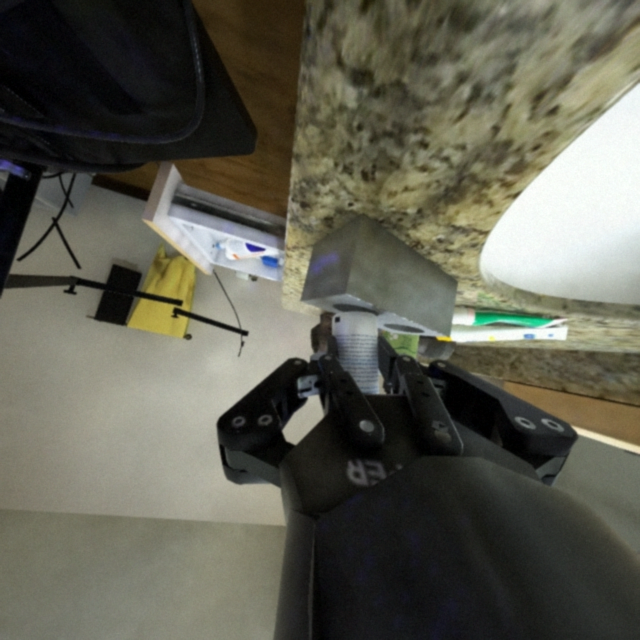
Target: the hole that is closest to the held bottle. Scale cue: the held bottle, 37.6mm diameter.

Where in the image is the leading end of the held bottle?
(354, 315)
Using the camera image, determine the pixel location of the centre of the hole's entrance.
(355, 310)
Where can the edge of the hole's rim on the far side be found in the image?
(354, 314)
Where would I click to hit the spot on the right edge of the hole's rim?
(378, 315)
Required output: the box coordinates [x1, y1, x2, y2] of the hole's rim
[332, 303, 378, 316]
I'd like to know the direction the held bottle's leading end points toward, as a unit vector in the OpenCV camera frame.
[0.02, -0.99, 0.17]
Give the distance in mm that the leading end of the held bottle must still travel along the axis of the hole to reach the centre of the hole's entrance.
5 mm
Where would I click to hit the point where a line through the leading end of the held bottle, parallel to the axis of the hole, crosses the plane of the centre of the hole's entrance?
(355, 310)
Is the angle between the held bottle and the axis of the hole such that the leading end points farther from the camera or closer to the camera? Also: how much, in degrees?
1° farther
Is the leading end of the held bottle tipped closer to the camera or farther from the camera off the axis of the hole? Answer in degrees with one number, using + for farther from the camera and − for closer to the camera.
+1
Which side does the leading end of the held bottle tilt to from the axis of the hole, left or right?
left
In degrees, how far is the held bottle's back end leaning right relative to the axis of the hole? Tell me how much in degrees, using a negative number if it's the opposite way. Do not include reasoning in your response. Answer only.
+12
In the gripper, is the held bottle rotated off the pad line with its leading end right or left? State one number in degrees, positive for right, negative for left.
0
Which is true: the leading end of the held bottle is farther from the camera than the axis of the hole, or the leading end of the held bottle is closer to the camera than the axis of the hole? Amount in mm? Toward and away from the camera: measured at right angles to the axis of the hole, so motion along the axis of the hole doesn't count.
Unclear from this view: somewhere between 10 mm closer and 9 mm farther. I'd look again from closer, or from another side.
